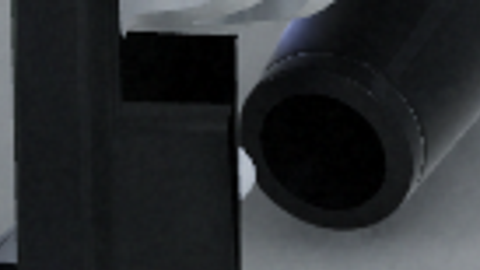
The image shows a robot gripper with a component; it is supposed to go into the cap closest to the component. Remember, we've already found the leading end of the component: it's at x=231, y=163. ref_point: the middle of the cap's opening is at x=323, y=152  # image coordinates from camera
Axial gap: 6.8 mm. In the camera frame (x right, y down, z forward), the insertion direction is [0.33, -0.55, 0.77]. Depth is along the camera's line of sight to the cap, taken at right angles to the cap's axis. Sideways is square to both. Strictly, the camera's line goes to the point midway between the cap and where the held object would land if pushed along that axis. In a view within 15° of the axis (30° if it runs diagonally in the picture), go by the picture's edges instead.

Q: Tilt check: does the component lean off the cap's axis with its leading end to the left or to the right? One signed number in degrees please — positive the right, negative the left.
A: 6

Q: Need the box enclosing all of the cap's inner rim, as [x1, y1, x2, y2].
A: [260, 93, 386, 209]

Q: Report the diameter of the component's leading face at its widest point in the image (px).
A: 65 px

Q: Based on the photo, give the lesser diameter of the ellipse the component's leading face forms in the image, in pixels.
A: 51 px

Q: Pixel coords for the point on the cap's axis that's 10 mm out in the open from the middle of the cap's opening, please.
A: x=278, y=214

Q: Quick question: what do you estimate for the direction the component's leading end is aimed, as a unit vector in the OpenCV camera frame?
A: [0.40, -0.48, 0.78]

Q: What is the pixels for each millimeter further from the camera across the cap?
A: 9.6

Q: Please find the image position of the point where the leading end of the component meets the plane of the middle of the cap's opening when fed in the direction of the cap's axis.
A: x=262, y=121

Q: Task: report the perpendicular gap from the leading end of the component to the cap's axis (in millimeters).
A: 5.6 mm

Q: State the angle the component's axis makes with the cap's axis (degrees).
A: 6 degrees
